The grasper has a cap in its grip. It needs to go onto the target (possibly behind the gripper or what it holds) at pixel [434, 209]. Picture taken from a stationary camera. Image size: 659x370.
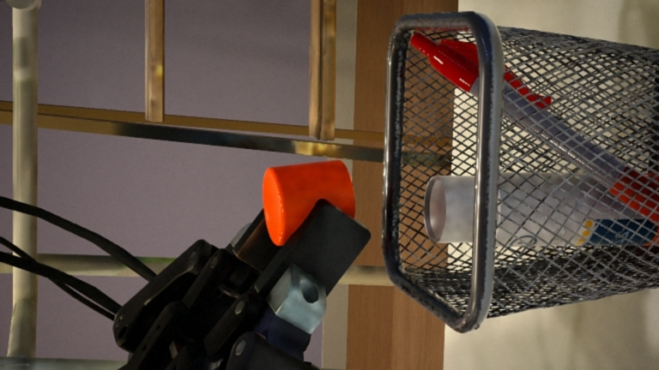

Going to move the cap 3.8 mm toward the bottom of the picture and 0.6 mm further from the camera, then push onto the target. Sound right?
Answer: No. Tilt the cap's back end 6° toward the top of the picture and 2° further from the camera, pivoting on its leading end. Then make that move, and guide it straight on.
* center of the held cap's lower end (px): (342, 198)
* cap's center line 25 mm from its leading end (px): (272, 206)
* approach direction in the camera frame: [0.97, 0.00, 0.24]
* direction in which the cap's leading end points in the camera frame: [0.95, -0.10, 0.28]
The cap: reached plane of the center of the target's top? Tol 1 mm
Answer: no
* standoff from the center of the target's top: 33.3 mm
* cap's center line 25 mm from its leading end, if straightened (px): (271, 199)
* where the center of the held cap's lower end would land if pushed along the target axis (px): (434, 198)
